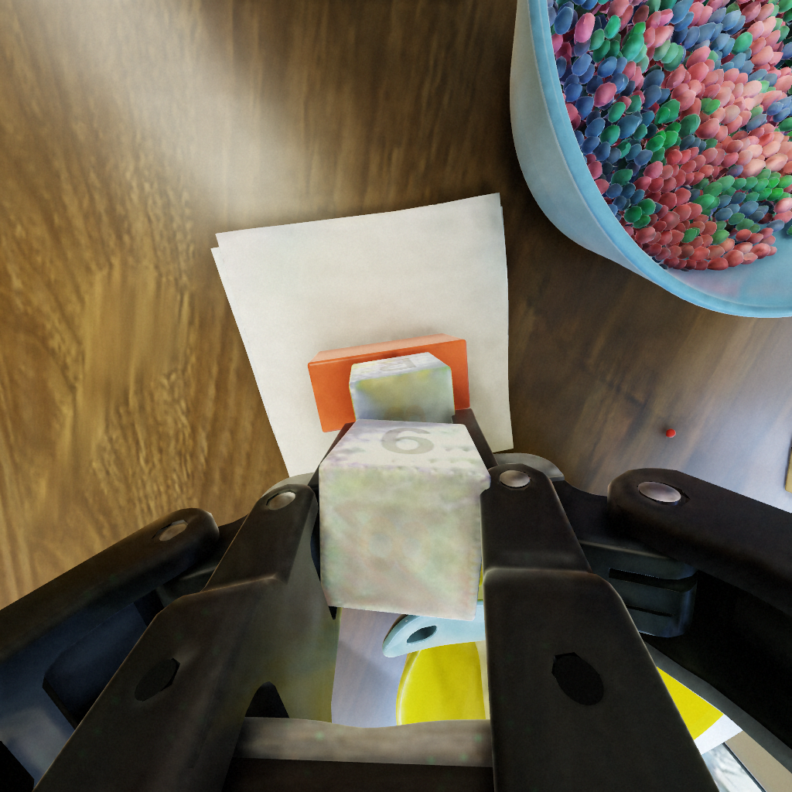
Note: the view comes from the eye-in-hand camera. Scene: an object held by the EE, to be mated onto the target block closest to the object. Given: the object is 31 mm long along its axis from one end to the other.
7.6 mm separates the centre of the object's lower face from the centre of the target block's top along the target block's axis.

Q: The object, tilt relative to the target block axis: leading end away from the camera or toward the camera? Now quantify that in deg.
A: 9 degrees away

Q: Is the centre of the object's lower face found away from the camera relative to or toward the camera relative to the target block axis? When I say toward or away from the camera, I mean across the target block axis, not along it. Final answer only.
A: Away

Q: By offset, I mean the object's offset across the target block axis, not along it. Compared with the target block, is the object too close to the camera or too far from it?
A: Too far

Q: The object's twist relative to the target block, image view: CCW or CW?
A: CW

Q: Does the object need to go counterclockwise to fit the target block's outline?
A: Yes

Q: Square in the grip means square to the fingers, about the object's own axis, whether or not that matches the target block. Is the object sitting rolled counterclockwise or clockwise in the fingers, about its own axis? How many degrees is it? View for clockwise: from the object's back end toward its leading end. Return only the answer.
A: 11 degrees clockwise

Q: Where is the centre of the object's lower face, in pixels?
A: [407, 471]

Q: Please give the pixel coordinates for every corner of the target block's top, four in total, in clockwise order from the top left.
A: [347, 383], [452, 365], [460, 457], [366, 475]

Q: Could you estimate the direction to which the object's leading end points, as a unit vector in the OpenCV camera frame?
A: [0.09, -0.20, 0.98]

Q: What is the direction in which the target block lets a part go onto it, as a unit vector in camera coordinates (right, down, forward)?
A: [-0.12, -0.28, 0.95]
